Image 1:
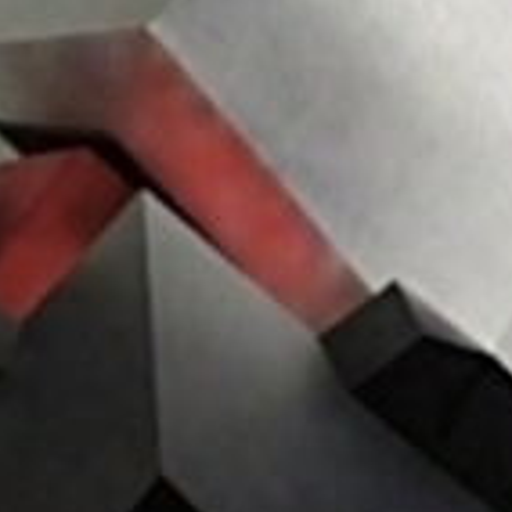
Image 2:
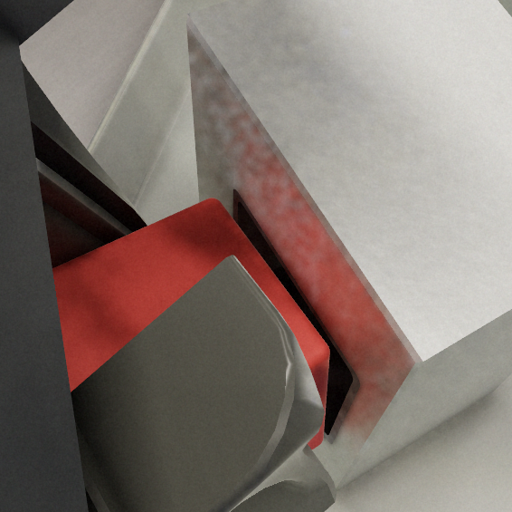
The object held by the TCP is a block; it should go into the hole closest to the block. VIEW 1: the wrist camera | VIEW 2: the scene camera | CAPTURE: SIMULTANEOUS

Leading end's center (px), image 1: (131, 236)
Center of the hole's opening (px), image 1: (130, 220)
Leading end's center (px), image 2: (274, 325)
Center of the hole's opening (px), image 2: (286, 328)
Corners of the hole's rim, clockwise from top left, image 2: (238, 197), (354, 377), (327, 437), (236, 291)
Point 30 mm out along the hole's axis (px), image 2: (133, 409)
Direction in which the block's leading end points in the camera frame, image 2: [0.80, -0.45, 0.40]
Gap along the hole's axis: 3 mm
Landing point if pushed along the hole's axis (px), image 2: (287, 318)
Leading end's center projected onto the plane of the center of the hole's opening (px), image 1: (142, 222)
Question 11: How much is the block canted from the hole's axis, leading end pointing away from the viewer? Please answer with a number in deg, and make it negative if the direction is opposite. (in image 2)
1
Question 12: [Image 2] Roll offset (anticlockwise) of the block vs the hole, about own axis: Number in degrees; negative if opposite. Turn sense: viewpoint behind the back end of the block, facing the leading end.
9
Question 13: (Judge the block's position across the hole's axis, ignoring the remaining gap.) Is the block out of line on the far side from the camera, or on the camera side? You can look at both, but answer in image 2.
On the camera side, 4 mm.
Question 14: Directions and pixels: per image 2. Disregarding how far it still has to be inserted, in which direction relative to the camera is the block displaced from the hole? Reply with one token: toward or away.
toward
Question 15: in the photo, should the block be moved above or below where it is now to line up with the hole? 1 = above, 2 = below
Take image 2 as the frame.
2
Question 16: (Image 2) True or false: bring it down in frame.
True
